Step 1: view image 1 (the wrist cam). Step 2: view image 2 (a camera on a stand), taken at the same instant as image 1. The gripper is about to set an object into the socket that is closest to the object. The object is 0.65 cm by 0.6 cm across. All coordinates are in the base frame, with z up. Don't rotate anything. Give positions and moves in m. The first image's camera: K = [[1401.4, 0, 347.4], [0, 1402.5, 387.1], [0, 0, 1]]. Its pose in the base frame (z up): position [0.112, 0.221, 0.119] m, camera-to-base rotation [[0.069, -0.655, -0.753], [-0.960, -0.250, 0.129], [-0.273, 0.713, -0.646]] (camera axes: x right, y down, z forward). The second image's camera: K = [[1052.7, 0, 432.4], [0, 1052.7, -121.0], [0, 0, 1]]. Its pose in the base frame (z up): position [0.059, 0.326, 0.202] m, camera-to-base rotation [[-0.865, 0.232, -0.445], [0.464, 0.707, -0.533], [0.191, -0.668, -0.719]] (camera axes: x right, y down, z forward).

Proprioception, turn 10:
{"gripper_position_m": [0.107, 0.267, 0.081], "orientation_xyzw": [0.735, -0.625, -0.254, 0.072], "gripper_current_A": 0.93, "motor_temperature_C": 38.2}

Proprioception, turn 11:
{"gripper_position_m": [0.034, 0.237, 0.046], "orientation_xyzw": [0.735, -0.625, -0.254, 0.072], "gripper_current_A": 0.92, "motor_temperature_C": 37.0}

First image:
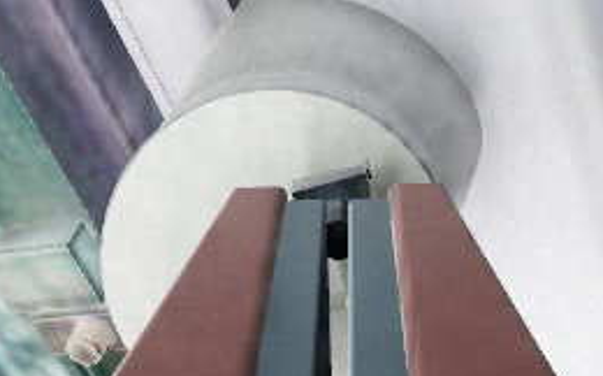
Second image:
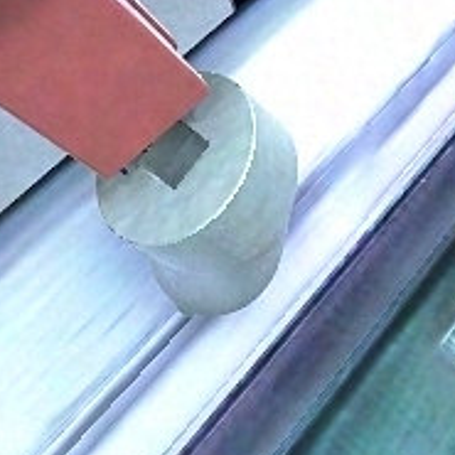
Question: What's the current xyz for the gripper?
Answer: [0.034, 0.237, 0.046]
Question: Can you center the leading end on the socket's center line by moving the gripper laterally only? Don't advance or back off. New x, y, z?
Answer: [0.028, 0.241, 0.050]
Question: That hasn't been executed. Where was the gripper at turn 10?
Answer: [0.107, 0.267, 0.081]
